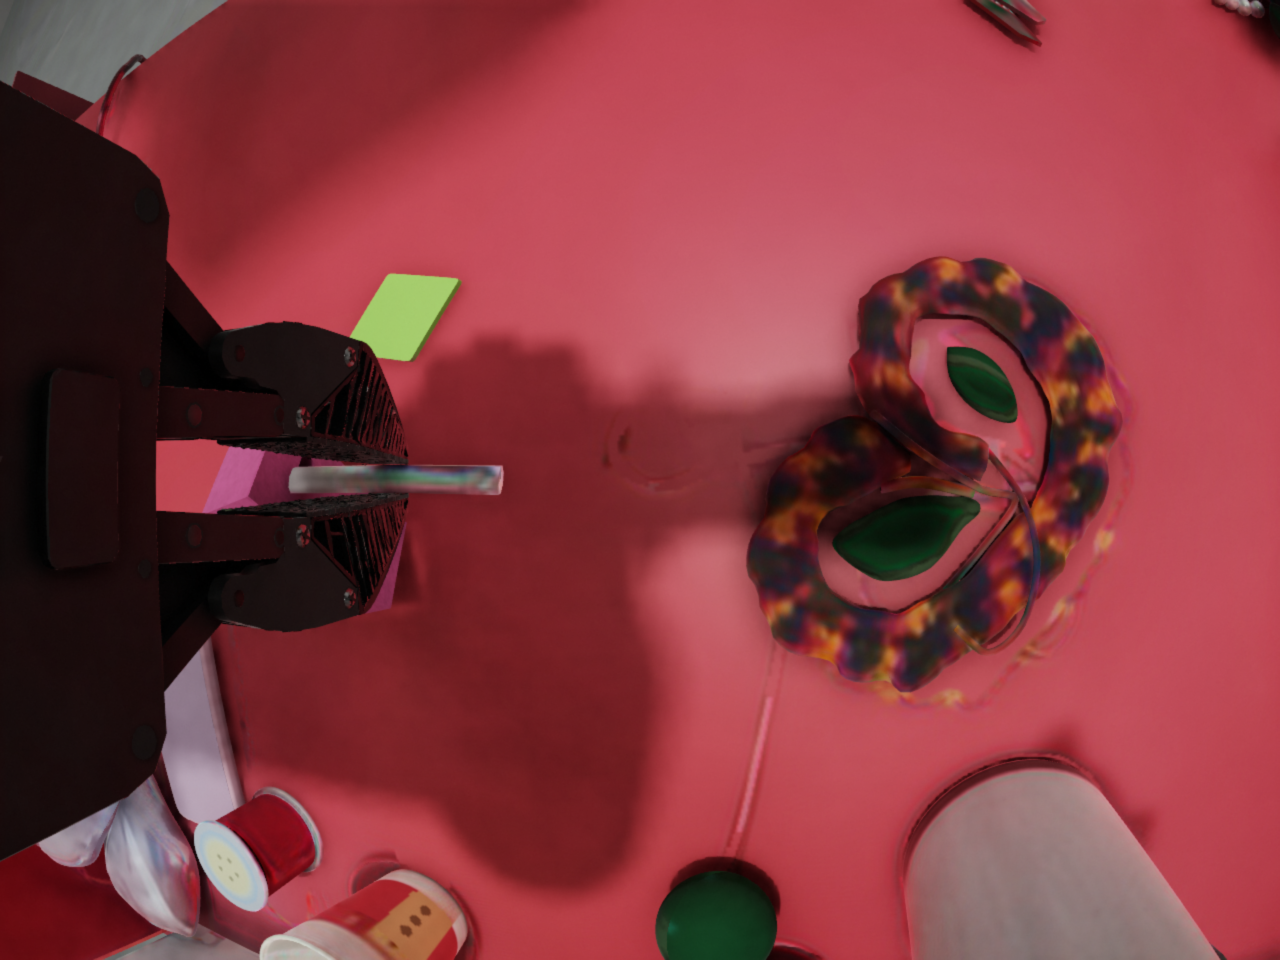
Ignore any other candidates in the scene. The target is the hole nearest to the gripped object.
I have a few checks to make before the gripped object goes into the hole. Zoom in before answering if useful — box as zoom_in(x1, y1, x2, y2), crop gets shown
zoom_in(240, 390, 390, 540)
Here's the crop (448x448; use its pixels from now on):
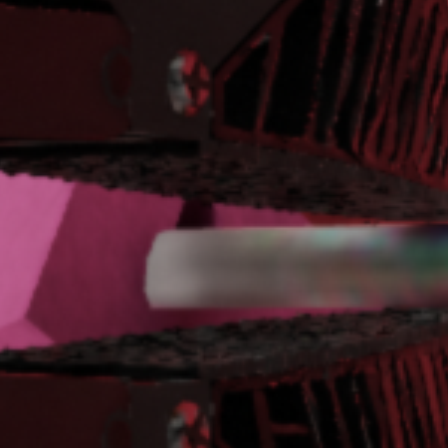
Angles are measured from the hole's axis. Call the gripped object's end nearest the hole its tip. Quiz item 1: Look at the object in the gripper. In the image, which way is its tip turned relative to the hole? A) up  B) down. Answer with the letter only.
A
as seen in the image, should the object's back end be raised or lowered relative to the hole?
it should be raised.
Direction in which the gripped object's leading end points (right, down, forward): [-1.00, 0.00, 0.08]
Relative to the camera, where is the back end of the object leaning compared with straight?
Away from the camera
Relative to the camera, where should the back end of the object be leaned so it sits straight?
Toward the camera
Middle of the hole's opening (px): (201, 244)
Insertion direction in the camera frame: [-0.93, 0.25, 0.26]
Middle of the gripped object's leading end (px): (159, 268)
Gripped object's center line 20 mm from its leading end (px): (311, 268)
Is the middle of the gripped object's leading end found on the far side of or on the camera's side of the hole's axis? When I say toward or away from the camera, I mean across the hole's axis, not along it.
Camera's side
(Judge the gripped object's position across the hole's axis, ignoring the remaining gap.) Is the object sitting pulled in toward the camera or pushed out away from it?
Pulled in toward the camera, 10 mm.
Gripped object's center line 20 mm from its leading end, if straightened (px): (285, 219)
